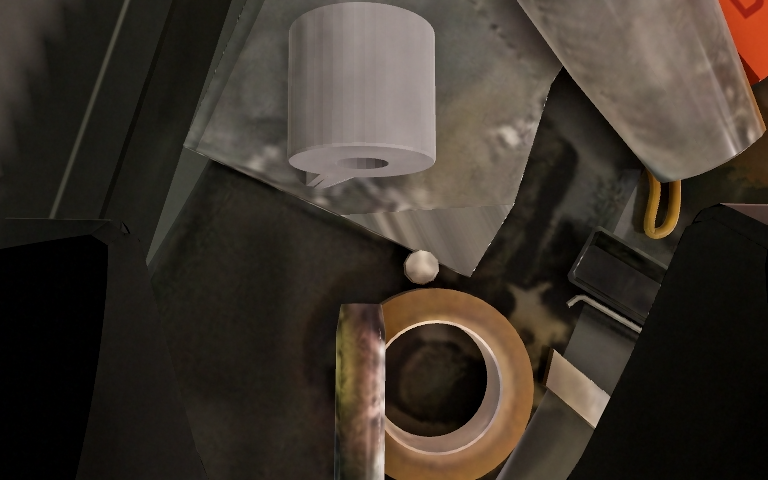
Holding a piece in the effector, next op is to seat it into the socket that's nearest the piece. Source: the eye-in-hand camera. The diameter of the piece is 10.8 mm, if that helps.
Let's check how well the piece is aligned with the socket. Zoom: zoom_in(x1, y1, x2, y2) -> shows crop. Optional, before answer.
zoom_in(120, 50, 550, 480)
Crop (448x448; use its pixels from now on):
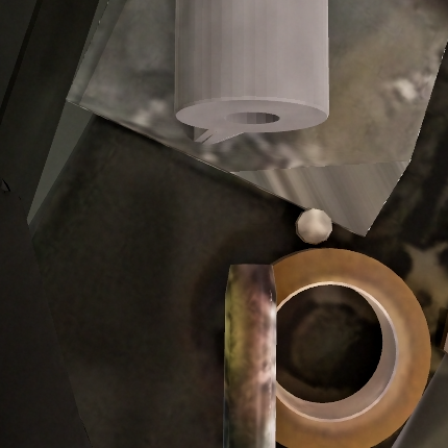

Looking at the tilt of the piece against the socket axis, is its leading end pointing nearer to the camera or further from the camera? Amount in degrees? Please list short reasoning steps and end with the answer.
Leading end at [251, 265]
30 mm back along its center line: [249, 412]
If it were straight, that would be at [251, 409]
The difference has a component of 3.9 px nearer to the camera
At about 1.44 px/mm, that's 3.9 / 1.44 = 2.7 mm
Its back end leans asin(2.7 / 30) = 5° that way, so its leading end points further from the camera
So: further, 5°

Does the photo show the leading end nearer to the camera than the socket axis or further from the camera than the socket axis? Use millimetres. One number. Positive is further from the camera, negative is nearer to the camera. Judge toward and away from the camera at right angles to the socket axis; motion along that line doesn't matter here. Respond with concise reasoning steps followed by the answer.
Leading end at [251, 265], socket at [252, 118]
Gap along the axis ≈ 31.1 mm
Pushed straight in, it lands at [251, 121]
Its miss has a component of 2.6 px further from the camera
Scale that way ≈ 0.99 px/mm
Offset = 2.6 / 0.99 = 2.6 mm
So: 2.6

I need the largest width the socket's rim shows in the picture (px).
56 px

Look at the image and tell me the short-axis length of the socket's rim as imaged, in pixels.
12 px

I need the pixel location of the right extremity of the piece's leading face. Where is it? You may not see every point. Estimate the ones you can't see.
[273, 265]

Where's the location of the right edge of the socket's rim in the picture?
[280, 118]

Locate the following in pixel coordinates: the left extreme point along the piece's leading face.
[229, 265]

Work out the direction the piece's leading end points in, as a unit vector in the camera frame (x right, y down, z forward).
[0.01, -0.99, 0.17]
